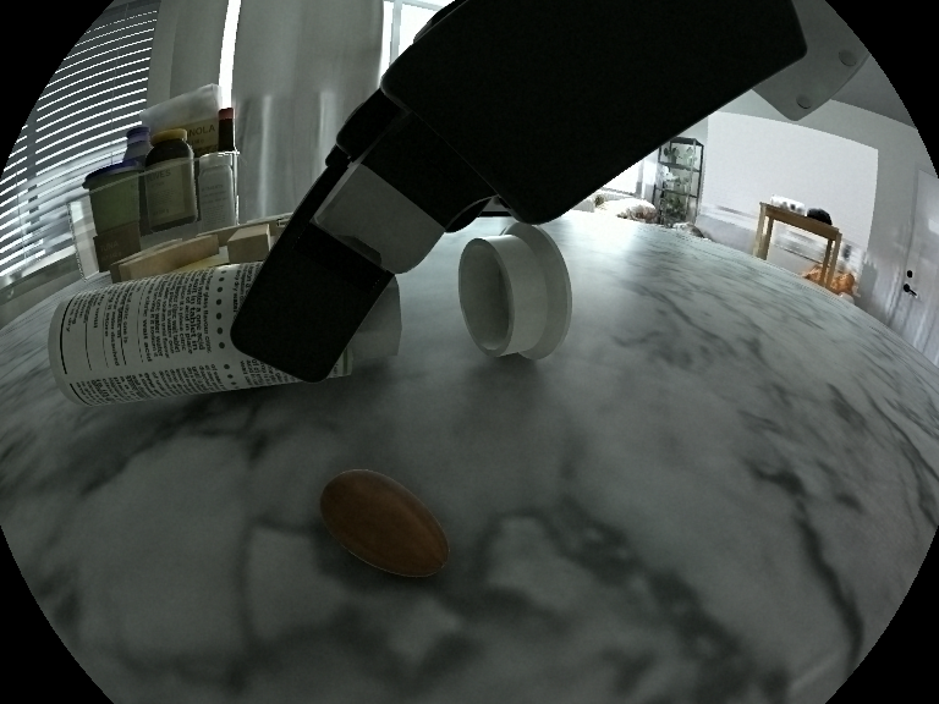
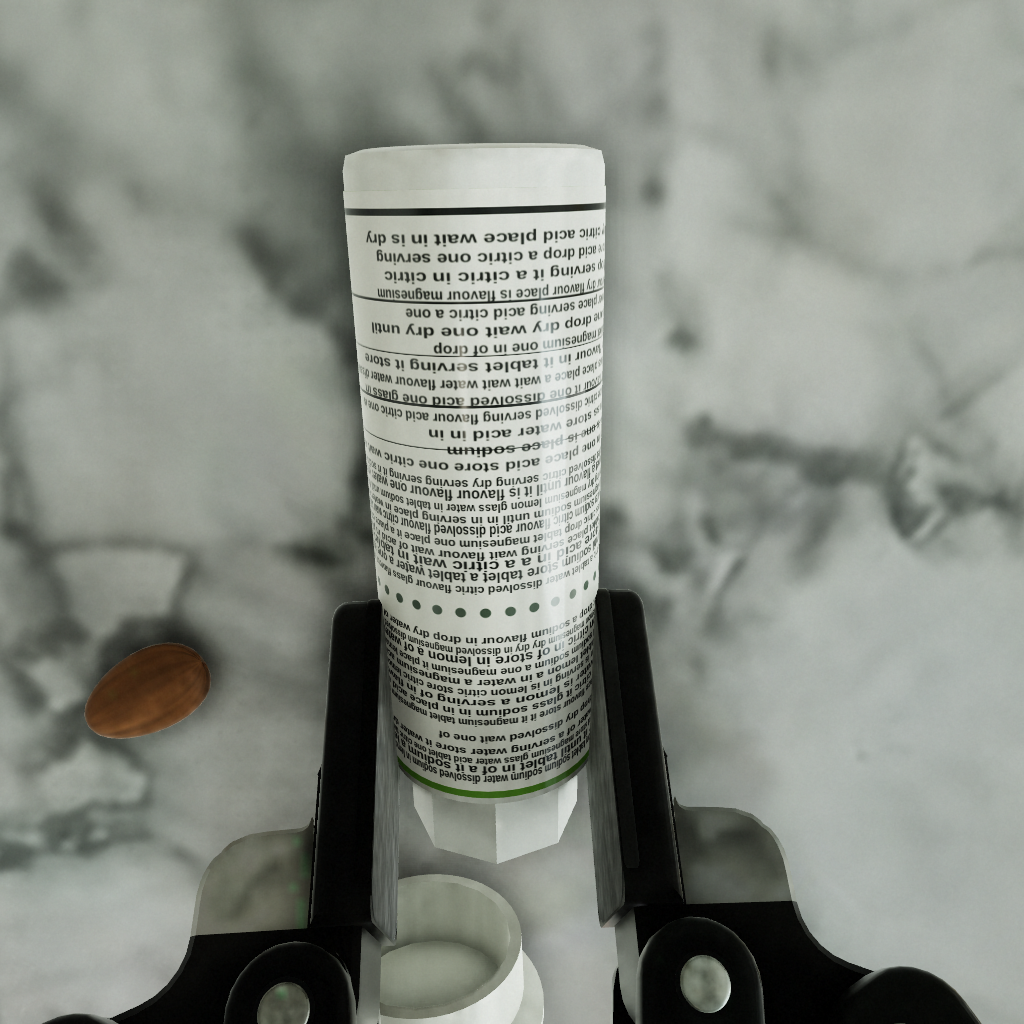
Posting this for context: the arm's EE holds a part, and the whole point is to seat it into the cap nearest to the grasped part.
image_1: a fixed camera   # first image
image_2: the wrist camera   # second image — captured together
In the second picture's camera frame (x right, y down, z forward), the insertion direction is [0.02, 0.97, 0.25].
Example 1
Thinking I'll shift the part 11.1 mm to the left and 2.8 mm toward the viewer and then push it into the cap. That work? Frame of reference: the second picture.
Not yet. Tilt the part's tail end 7° away from the viewer, pivoting on its leading end. Then make that move, and guide it straight in.

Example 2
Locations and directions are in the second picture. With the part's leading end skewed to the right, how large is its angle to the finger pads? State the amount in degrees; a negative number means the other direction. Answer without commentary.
1
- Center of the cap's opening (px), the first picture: (482, 298)
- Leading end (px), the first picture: (389, 309)
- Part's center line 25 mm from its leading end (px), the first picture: (289, 318)
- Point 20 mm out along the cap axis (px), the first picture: (400, 312)
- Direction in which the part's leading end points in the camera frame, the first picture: [0.90, -0.11, 0.43]
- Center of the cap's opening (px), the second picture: (425, 938)
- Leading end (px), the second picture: (495, 803)
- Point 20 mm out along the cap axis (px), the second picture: (419, 820)
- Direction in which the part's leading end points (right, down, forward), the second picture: [0.02, 0.93, 0.36]
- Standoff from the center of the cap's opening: 20.0 mm
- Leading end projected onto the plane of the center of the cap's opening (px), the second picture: (498, 919)
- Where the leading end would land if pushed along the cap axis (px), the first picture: (463, 296)
